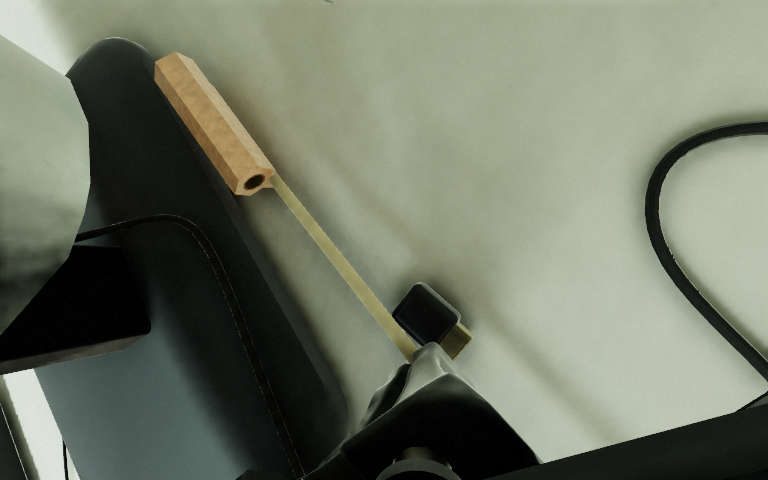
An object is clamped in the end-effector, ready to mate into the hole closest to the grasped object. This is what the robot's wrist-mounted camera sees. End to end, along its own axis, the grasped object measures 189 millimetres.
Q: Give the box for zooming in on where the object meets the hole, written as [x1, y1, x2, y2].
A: [230, 150, 330, 250]
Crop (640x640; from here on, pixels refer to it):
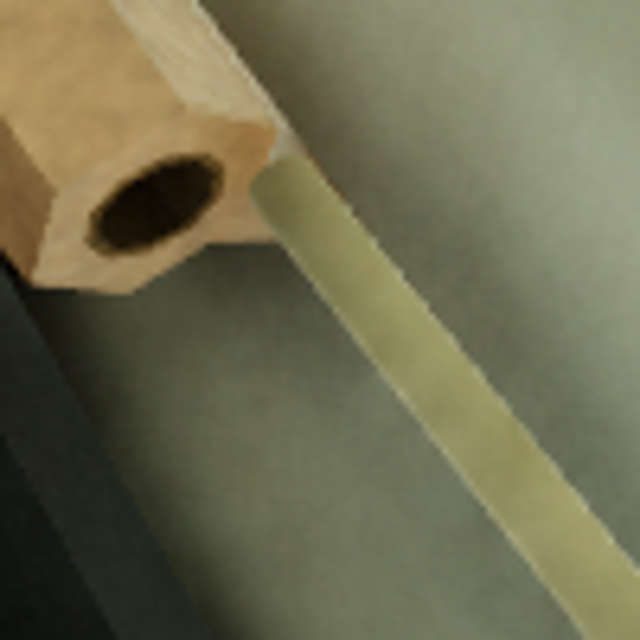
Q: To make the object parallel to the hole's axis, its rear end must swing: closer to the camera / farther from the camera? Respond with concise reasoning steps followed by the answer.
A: Leading end at (279, 181)
30 mm back along its center line: (564, 543)
If it were straight, that would be at (563, 568)
The difference has a component of 16.5 px closer to the camera
At about 5.53 px/mm, that's 16.5 / 5.53 = 3.0 mm
Its rear end leans asin(3.0 / 30) = 6° that way, so its leading end points farther from the camera
Final answer: Farther
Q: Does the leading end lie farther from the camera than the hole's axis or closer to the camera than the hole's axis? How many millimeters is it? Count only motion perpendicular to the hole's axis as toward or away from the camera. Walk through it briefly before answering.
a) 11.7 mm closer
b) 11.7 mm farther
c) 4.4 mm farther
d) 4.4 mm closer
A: Leading end at (279, 181), hole at (156, 205)
Gap along the axis ≈ 0.7 mm
Pushed straight in, it lands at (272, 172)
Its miss has a component of 37.0 px farther from the camera
Scale that way ≈ 8.37 px/mm
Offset = 37.0 / 8.37 = 4.4 mm
Final answer: c
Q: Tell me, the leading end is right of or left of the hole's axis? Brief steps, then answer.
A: Leading end at (279, 181), hole at (156, 205)
Gap along the axis ≈ 0.7 mm
Pushed straight in, it lands at (272, 172)
Its miss has a component of 113.6 px right
Scale that way ≈ 17.2 px/mm
Offset = 113.6 / 17.2 = 6.6 mm
Final answer: Right
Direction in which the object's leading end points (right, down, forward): [-0.62, -0.73, 0.31]
